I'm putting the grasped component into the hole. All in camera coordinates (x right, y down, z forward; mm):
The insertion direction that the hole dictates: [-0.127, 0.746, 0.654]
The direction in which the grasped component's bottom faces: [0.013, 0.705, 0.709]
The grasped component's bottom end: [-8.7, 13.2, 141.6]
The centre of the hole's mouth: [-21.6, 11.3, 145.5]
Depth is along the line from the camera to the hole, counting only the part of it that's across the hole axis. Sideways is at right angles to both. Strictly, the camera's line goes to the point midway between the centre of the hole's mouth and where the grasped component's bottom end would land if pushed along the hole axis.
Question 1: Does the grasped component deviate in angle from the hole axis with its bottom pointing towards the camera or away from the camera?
away
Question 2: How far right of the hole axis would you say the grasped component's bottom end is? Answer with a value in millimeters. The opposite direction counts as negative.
+12.6
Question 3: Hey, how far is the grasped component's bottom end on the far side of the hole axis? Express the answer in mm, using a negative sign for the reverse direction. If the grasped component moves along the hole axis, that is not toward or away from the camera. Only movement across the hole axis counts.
-4.5
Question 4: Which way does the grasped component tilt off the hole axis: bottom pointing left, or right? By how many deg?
8.1° right
